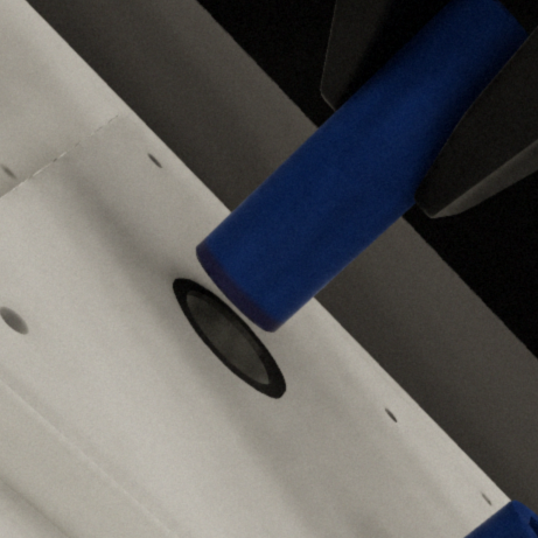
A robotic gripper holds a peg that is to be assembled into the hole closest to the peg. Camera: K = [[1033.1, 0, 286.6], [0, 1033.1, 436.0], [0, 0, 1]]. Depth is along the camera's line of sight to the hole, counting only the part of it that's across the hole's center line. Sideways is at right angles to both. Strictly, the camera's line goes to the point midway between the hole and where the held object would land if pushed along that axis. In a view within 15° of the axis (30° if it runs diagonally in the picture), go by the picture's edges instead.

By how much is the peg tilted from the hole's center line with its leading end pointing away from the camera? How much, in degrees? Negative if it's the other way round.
-5
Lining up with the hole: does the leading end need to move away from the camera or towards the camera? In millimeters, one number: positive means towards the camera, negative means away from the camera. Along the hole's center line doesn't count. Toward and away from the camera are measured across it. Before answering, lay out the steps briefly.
Leading end at (233, 291), hole at (230, 337)
Gap along the axis ≈ 4.2 mm
Pushed straight in, it lands at (212, 311)
Its miss has a component of 4.5 px away from the camera
Scale that way ≈ 1.96 px/mm
Offset = 4.5 / 1.96 = 2.3 mm
=> 2.3
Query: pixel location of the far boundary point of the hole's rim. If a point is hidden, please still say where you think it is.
(242, 325)
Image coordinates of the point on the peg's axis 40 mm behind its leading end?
(452, 86)
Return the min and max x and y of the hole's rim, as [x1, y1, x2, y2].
[187, 290, 272, 384]
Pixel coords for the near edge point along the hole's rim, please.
(218, 350)
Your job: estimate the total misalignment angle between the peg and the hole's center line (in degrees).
5°
